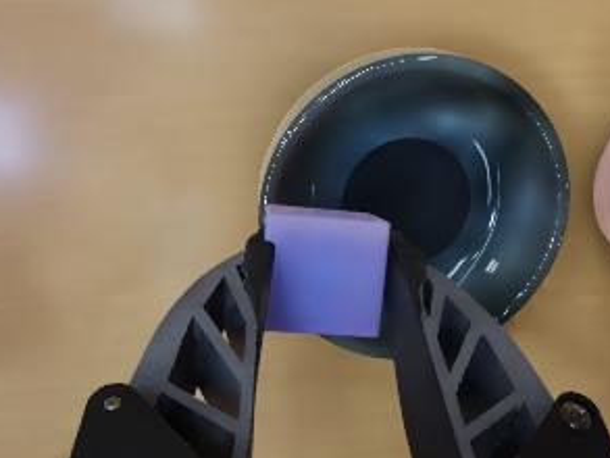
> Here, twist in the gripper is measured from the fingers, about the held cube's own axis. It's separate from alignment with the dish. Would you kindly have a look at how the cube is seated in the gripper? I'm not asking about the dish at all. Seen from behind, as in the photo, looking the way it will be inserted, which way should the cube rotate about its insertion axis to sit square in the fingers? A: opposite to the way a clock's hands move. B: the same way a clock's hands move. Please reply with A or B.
A
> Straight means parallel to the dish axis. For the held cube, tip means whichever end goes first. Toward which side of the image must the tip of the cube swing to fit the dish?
Right
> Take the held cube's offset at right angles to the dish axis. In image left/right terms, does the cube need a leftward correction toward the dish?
No
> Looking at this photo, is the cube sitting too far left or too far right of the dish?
It's sitting too far left.
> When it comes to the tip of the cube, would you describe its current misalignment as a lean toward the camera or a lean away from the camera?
Away
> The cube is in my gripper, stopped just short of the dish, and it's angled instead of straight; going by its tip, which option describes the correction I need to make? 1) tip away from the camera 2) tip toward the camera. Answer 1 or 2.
2
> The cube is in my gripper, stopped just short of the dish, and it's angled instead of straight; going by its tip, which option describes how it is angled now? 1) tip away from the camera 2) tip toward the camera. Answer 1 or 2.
1
